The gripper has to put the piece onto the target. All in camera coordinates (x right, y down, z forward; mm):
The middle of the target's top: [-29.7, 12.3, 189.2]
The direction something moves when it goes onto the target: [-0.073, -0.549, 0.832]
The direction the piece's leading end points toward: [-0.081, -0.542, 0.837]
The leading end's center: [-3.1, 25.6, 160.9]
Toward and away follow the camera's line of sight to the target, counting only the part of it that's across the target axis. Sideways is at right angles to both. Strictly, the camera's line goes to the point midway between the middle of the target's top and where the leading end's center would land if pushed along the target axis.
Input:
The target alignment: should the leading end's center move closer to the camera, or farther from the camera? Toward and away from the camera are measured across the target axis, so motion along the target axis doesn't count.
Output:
farther
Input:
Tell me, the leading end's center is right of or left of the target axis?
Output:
right
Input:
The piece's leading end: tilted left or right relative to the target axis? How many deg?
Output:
0°
